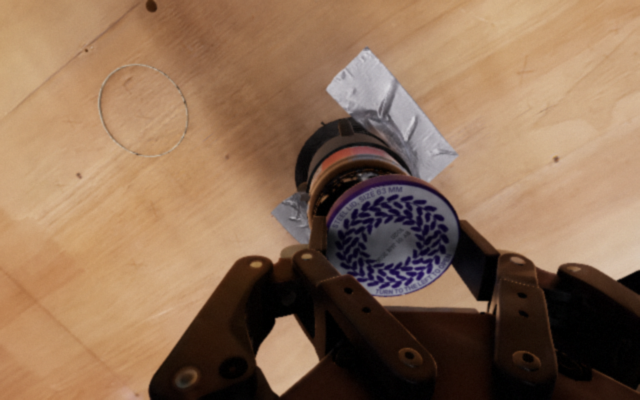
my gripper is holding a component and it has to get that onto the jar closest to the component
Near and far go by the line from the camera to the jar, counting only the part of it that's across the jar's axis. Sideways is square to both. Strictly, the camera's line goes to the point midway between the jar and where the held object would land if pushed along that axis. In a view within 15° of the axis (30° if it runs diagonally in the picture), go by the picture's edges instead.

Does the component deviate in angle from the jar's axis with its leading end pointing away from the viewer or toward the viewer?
toward

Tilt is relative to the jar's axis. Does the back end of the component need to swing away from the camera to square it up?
No

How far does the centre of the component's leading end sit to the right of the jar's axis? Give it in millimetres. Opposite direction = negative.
7.9
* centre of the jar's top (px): (370, 231)
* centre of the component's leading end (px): (387, 234)
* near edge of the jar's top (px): (350, 180)
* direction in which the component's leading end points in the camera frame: [0.01, -0.44, 0.90]
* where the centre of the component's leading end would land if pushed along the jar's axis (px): (386, 230)
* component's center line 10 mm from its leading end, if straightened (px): (391, 242)
